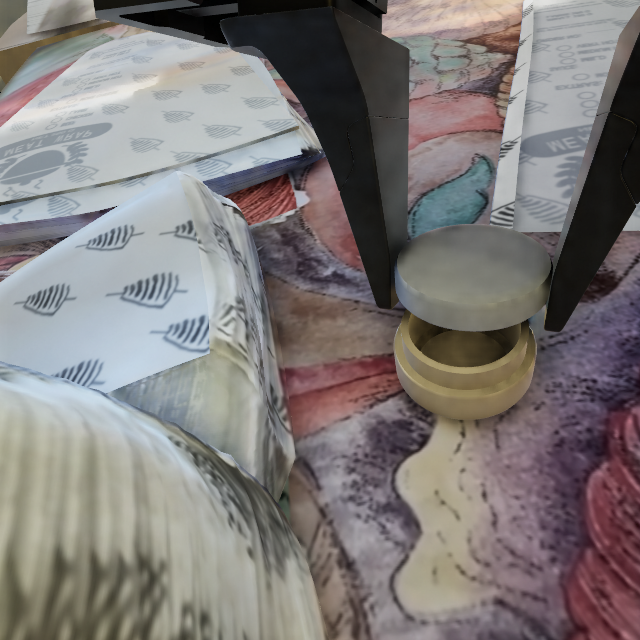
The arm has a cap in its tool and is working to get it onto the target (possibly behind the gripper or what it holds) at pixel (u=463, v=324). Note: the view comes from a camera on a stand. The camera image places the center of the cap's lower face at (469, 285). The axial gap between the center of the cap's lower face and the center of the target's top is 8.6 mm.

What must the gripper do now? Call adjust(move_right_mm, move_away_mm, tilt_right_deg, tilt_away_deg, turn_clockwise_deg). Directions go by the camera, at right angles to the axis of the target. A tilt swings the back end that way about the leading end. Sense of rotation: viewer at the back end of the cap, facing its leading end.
adjust(-1.4, -6.5, -1, -8, 0)
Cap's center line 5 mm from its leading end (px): (470, 269)
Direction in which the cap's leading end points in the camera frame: [0.13, 0.78, 0.62]
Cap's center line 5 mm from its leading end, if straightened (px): (469, 271)
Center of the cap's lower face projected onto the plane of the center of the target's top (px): (468, 307)
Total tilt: 8 degrees
